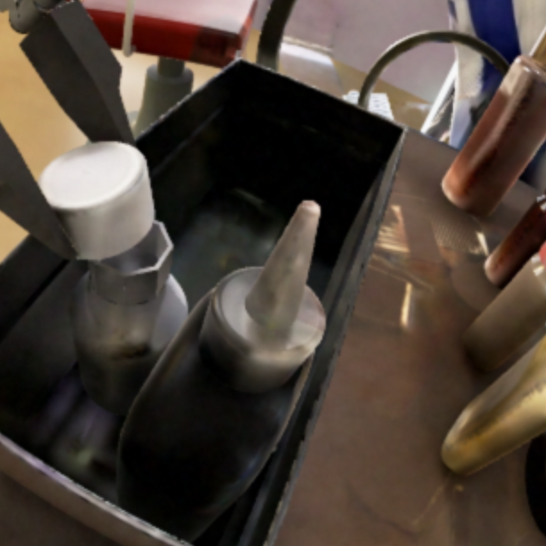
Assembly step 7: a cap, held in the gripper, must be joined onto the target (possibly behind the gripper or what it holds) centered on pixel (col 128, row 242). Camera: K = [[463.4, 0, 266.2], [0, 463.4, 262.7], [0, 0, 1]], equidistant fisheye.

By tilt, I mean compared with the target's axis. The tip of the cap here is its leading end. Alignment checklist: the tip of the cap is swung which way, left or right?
right

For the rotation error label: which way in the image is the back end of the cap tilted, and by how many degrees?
Left, 13°

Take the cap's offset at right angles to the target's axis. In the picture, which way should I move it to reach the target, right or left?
right

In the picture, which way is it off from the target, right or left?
left

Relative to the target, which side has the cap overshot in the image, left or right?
Left

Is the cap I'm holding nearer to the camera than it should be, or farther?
It's farther than it should be.

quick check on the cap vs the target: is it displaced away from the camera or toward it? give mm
away from the camera, 3 mm
